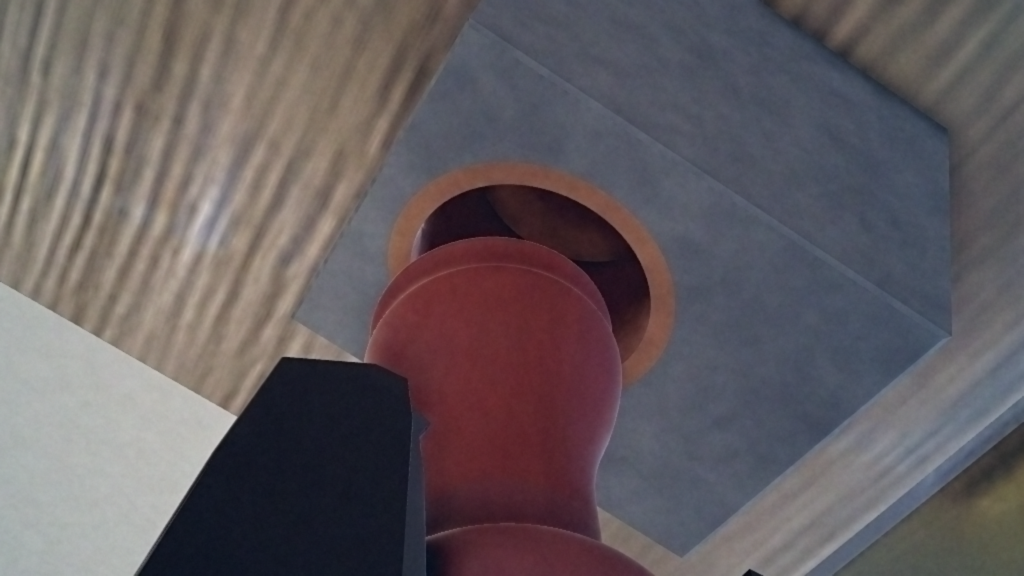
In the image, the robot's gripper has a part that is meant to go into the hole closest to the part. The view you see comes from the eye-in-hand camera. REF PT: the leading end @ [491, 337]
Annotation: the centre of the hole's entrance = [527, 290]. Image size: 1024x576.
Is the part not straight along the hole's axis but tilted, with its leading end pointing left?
Yes

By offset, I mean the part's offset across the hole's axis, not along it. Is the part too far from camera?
No

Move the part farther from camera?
Yes

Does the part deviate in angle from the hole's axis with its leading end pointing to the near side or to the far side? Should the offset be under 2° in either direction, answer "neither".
Far side

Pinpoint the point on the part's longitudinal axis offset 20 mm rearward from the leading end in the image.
[495, 463]

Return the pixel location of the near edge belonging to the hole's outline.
[570, 197]

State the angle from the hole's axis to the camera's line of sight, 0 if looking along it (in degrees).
40

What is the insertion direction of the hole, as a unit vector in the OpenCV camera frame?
[0.27, -0.58, 0.77]

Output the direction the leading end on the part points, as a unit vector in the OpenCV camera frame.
[-0.04, -0.52, 0.85]

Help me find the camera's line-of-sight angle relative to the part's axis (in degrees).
34

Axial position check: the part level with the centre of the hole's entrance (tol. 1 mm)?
No

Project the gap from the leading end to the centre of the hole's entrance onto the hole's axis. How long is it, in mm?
13 mm

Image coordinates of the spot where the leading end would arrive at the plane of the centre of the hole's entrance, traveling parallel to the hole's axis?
[524, 264]
